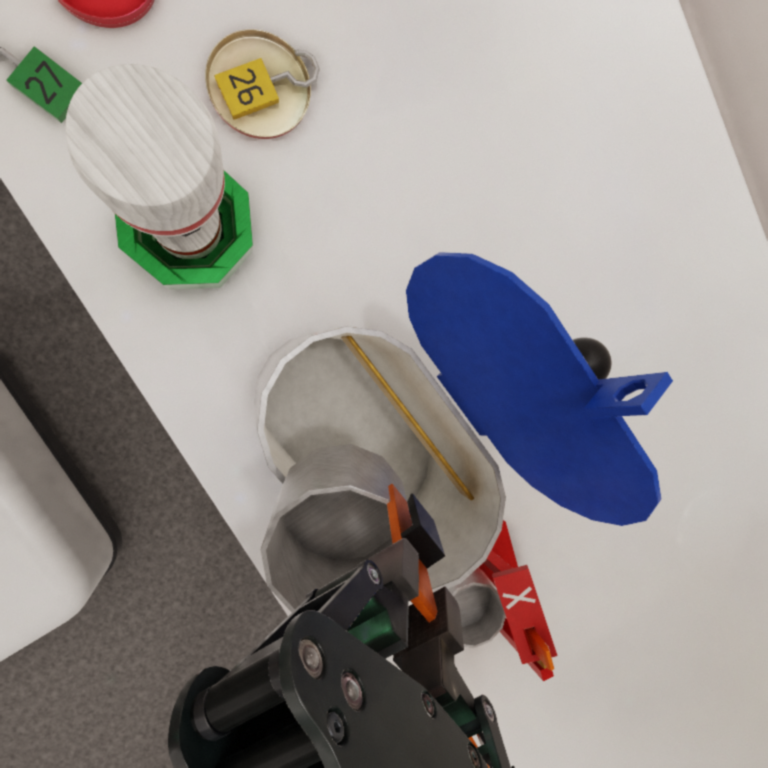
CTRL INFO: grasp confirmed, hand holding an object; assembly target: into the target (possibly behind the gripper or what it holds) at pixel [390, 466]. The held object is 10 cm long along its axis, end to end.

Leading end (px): (342, 504)
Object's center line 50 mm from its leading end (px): (339, 564)
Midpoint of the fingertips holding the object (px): (407, 586)
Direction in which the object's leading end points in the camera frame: [-0.06, -0.22, 0.97]
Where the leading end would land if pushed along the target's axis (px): (337, 497)
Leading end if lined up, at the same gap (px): (396, 472)
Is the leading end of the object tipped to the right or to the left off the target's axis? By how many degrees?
Right, 11°
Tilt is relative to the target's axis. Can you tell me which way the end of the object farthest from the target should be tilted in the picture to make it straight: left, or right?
Right
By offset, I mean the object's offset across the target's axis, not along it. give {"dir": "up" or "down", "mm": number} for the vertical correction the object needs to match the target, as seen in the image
{"dir": "up", "mm": 13.6}
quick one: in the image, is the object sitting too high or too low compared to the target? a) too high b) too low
b
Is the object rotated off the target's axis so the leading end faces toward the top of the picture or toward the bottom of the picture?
Up
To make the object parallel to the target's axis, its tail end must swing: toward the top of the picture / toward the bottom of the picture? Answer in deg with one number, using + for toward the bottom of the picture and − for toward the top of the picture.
-8
